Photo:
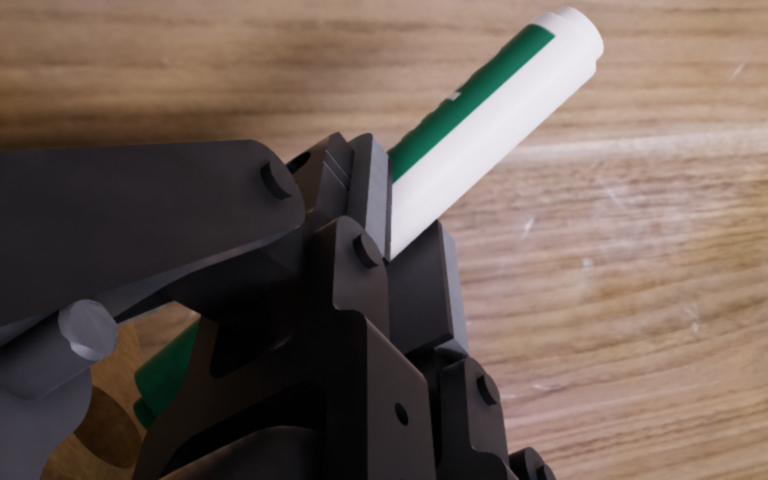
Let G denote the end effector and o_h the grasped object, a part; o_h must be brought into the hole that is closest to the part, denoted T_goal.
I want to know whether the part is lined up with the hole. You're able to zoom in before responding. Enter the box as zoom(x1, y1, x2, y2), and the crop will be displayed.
zoom(0, 230, 250, 480)
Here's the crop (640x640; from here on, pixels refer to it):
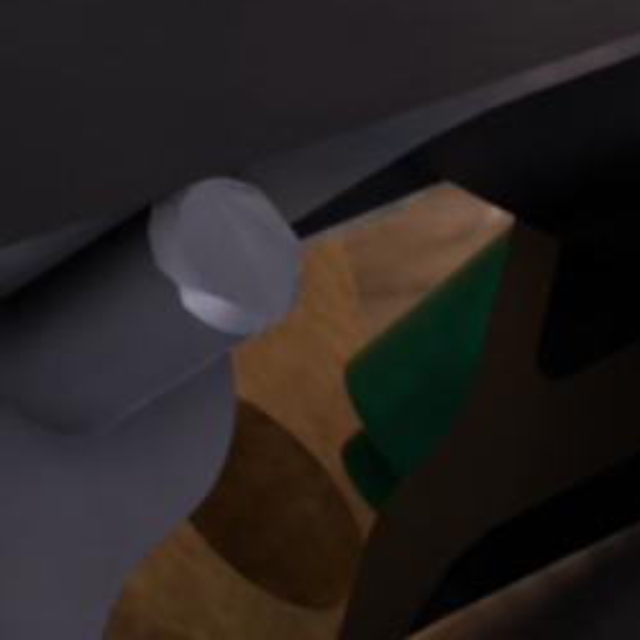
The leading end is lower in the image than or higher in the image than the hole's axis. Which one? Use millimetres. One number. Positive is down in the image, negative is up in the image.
5.8
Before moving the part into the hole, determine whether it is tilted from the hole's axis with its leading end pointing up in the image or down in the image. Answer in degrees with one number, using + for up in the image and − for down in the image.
-2
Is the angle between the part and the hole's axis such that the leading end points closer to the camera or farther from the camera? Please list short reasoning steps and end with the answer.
If it were straight, the part would be seen about 66° from end-on
It's seen about 72° from end-on
Its rear end leans 72 - 66 = 6° farther from the camera, so its leading end points closer to the camera
Final answer: Closer
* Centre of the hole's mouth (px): x=264, y=495
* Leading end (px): x=386, y=493
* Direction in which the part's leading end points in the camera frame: [-0.74, 0.67, -0.07]
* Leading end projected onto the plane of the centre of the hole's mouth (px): x=318, y=550
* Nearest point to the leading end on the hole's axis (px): x=331, y=437
